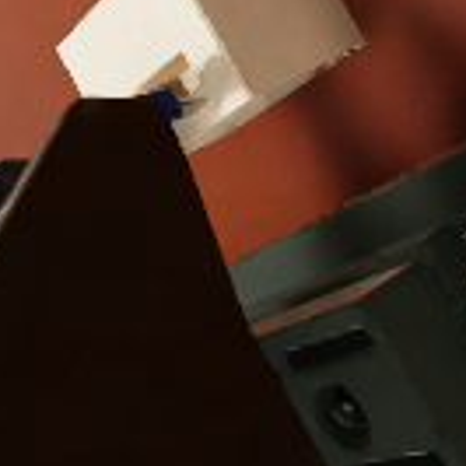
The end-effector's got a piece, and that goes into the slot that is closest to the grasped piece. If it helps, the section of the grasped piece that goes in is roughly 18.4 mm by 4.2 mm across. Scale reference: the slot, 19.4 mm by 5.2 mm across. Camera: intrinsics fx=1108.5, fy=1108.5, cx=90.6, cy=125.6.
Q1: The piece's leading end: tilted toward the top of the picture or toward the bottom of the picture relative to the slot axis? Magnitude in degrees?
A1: 8° down

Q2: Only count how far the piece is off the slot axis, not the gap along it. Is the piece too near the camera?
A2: Yes

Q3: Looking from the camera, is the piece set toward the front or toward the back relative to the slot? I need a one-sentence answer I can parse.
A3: It is set toward the front.

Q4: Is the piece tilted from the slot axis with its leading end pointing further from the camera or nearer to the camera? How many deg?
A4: 6° further

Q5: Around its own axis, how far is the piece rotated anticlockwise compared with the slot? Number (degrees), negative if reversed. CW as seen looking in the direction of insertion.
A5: 5

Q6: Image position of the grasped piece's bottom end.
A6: (183, 121)

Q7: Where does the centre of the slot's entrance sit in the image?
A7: (157, 94)

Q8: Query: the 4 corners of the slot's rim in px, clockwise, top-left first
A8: (118, 103), (181, 50), (201, 84), (136, 134)

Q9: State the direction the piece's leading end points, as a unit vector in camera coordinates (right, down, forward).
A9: [0.78, -0.21, 0.59]

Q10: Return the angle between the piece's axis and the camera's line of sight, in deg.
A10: 50

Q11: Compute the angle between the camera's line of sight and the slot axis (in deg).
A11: 55

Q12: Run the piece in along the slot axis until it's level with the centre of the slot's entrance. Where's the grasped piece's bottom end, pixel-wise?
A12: (195, 115)
